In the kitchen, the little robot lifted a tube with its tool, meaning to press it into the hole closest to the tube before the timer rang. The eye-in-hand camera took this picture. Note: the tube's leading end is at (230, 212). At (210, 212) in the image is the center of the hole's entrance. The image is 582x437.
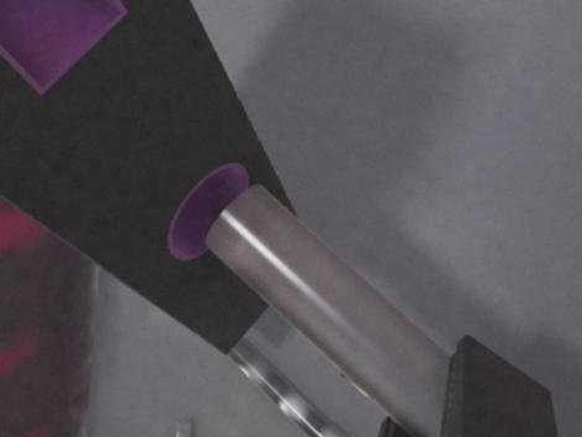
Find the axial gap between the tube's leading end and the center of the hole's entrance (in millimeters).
2.7 mm

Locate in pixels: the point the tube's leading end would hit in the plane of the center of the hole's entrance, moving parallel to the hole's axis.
(222, 206)

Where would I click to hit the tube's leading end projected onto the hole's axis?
(218, 218)

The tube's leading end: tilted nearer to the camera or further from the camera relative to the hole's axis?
Nearer

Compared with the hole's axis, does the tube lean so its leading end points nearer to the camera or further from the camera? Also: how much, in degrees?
Nearer, 11°

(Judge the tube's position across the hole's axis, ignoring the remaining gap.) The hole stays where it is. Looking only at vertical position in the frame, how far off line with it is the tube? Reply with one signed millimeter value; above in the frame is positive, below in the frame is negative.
+3.0 mm

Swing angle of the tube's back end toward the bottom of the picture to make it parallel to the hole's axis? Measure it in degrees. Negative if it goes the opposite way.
-4

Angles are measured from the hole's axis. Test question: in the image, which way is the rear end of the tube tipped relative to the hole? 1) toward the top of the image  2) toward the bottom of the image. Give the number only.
2

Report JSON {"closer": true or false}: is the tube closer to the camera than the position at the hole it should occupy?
{"closer": false}

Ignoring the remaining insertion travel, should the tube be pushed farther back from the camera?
No.
